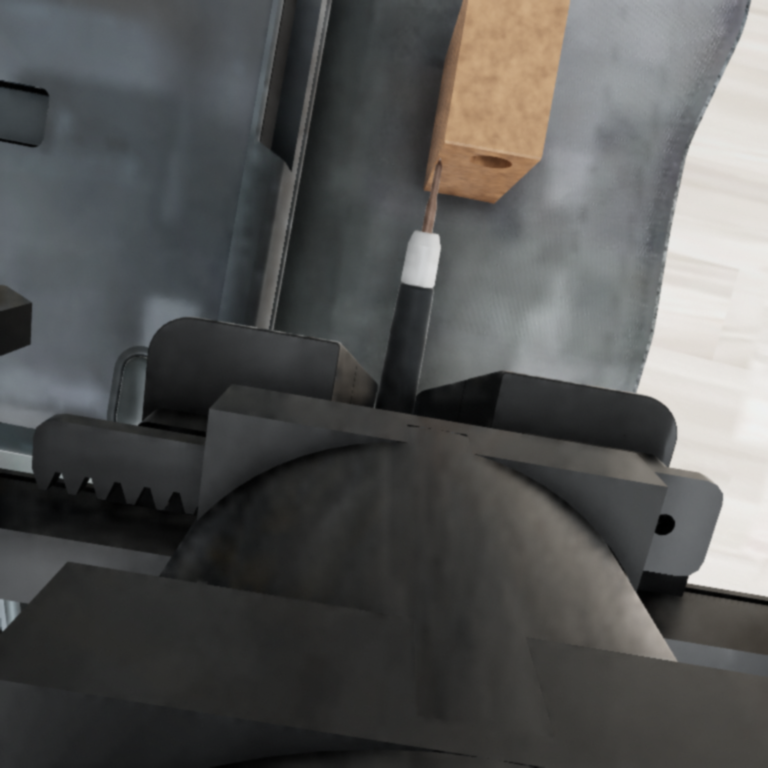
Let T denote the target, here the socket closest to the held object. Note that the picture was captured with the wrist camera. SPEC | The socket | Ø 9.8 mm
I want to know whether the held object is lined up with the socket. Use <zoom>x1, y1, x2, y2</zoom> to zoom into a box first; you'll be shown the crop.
<zoom>310, 130, 570, 390</zoom>
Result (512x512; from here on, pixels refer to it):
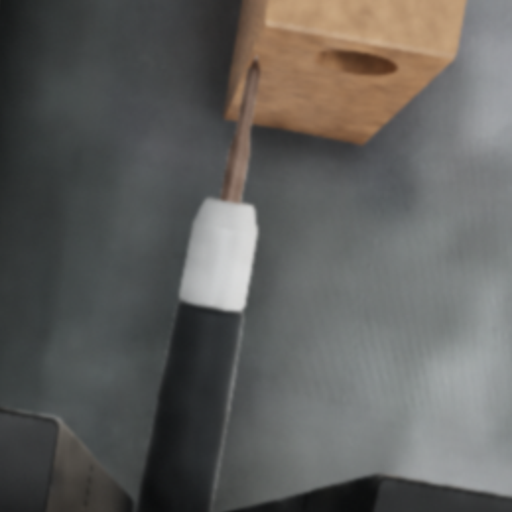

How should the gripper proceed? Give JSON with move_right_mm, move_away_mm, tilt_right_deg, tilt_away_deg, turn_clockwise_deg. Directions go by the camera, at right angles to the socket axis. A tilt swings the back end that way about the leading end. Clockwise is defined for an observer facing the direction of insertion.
{"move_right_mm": 11.3, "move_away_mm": -2.1, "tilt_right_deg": 1, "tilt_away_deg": -10, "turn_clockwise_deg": 0}

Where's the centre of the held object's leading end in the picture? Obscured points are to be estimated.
(257, 54)

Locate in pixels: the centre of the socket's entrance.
(355, 63)

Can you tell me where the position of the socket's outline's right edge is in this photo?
(397, 69)

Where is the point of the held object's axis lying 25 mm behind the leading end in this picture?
(217, 268)

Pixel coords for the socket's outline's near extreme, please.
(358, 51)

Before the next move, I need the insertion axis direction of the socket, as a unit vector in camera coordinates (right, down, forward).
[0.16, -0.98, -0.08]

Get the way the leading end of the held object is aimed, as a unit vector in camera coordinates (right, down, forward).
[0.17, -0.95, -0.25]

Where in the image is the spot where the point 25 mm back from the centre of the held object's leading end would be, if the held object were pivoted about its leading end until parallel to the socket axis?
(220, 268)

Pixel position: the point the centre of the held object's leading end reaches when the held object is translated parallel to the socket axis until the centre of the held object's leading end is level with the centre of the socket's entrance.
(257, 53)
